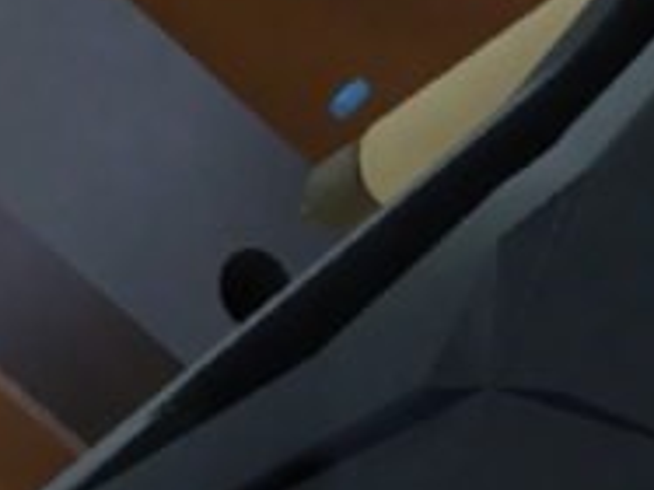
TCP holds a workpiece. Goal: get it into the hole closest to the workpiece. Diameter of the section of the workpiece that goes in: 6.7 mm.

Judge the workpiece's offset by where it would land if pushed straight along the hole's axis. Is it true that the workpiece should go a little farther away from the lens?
Yes
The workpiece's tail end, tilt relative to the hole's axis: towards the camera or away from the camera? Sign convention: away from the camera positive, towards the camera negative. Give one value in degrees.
-6
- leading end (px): (303, 218)
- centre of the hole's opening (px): (256, 290)
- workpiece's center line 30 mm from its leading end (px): (457, 116)
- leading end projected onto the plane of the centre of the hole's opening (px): (210, 279)
